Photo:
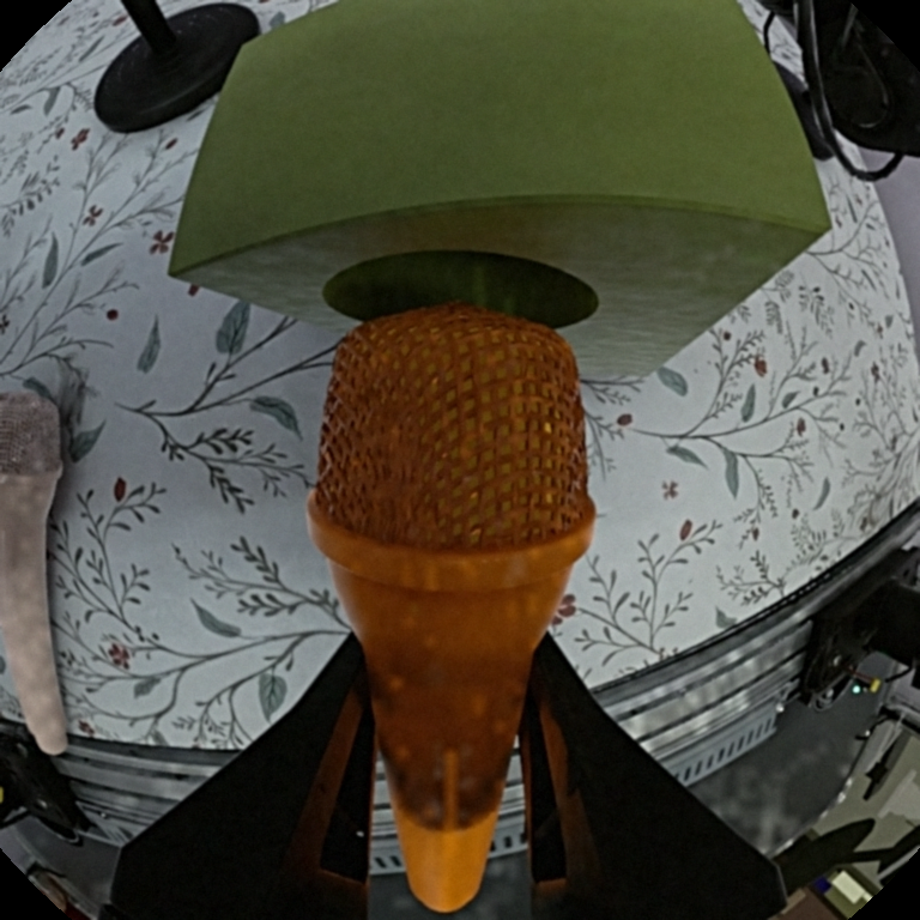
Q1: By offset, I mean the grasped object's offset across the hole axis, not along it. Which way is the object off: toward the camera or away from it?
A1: Toward the camera, 8.6 mm.
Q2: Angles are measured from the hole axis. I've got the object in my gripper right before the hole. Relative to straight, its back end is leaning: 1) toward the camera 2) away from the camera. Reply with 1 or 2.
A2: 2
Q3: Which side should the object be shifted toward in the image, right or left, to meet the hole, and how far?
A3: Right, 0.6 mm
